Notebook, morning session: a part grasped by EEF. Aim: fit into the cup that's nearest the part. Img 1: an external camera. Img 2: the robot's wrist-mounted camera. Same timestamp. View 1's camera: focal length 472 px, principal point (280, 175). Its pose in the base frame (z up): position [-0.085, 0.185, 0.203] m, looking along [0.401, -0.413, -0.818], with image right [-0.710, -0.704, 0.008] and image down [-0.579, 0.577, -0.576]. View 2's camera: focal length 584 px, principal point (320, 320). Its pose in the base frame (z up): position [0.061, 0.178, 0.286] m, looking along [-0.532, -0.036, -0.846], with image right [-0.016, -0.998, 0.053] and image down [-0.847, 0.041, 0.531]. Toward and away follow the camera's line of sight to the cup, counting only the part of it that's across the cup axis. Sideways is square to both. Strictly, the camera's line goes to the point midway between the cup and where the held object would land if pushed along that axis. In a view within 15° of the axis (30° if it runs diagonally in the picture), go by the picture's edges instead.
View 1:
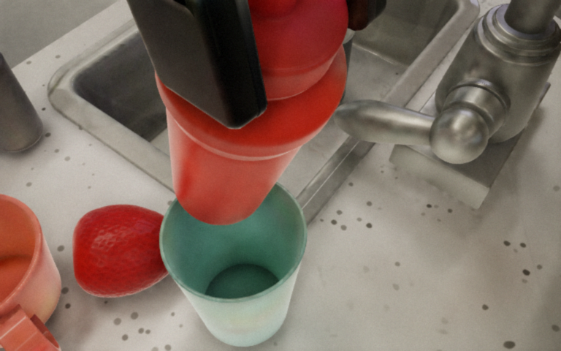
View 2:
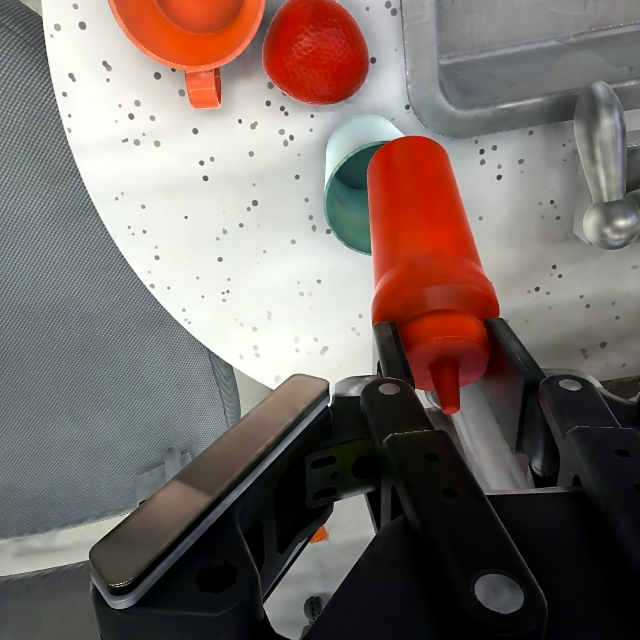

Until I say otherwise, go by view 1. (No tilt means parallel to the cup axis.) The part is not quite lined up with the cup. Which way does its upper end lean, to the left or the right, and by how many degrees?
To the right, 8°
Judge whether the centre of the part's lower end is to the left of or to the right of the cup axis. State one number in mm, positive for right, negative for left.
-2
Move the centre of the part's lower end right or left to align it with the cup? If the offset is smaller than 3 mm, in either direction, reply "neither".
neither
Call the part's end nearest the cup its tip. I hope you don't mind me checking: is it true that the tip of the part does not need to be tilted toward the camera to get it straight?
No
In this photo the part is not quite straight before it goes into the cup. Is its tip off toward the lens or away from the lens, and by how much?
Away from the lens, 17°
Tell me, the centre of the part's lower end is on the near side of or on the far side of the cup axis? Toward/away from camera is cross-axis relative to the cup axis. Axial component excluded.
far side
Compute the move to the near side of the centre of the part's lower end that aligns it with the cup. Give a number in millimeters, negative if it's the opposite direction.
16
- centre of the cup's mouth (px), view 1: (233, 230)
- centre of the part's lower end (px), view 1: (220, 181)
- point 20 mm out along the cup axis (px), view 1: (228, 197)
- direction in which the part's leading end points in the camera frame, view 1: [-0.21, 0.34, 0.92]
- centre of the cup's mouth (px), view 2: (383, 202)
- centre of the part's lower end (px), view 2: (407, 169)
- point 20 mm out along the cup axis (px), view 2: (391, 221)
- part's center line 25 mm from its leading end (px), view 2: (415, 213)
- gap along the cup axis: 5 mm
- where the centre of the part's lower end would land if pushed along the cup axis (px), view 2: (405, 165)
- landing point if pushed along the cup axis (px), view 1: (221, 190)
